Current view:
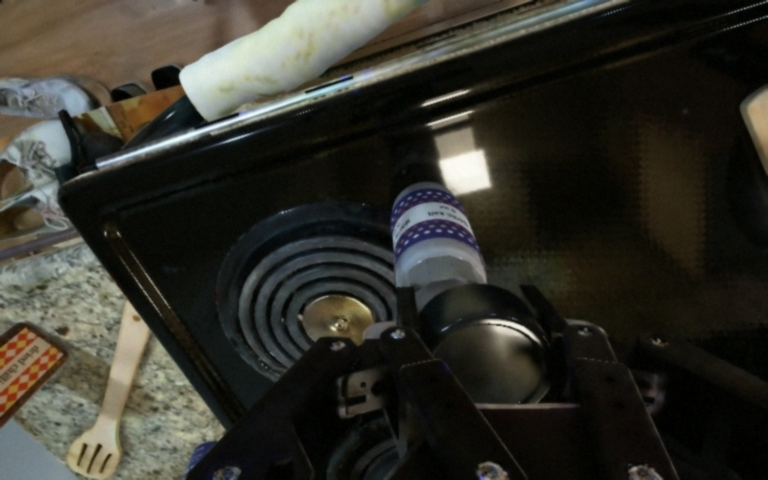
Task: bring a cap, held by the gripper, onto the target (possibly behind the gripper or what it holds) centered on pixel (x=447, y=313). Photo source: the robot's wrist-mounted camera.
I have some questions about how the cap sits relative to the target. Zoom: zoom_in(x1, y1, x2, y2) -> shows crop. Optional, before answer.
zoom_in(370, 210, 610, 450)
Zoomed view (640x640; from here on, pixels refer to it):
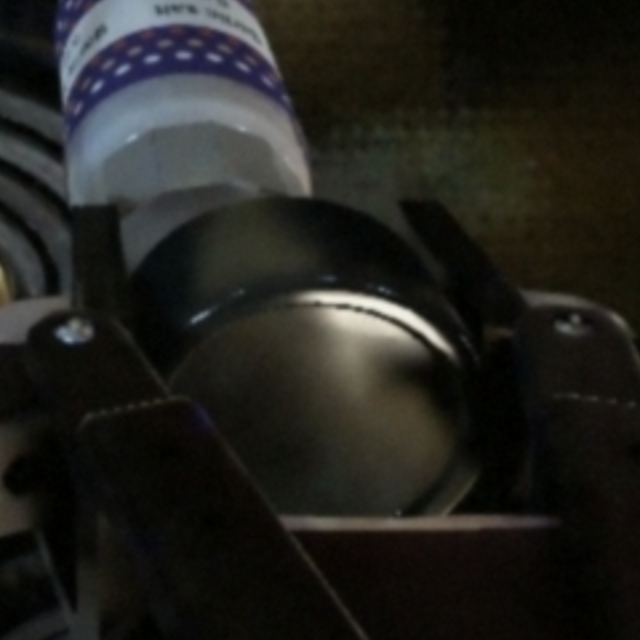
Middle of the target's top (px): (206, 276)
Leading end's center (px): (274, 331)
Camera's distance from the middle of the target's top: 17.9 cm
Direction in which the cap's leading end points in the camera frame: [0.01, -0.38, 0.93]
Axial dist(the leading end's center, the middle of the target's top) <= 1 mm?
No
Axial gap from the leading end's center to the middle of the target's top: 23.4 mm
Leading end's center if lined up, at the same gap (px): (228, 378)
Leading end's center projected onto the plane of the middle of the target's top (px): (245, 232)
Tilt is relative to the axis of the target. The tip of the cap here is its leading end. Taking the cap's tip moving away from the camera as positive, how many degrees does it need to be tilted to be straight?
-6°
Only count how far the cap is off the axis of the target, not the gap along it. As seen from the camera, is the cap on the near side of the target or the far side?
near
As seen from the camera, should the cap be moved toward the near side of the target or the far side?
far
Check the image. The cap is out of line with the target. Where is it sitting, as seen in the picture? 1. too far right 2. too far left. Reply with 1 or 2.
1
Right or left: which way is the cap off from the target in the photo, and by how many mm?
Right, 7.8 mm
